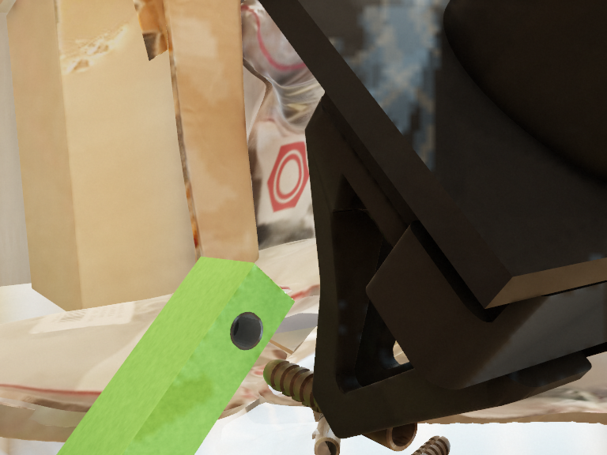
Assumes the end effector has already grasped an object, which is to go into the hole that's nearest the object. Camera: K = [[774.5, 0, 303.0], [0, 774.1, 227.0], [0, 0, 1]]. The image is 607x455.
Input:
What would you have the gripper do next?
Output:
Tilt the object's tail end 4° toward the top of the picture and 3° nearer to the camera, pivoting on its leading end. Shift the object 9 mm toward the top of the picture and 4 mm nearer to the camera. Then slide it straight in.
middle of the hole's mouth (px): (246, 331)
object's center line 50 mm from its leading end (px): (394, 427)
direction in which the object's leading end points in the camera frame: [-0.60, -0.11, 0.79]
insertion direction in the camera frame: [-0.58, -0.03, 0.82]
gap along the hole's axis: 14 mm
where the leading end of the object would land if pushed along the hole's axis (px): (248, 363)
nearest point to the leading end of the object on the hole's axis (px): (271, 337)
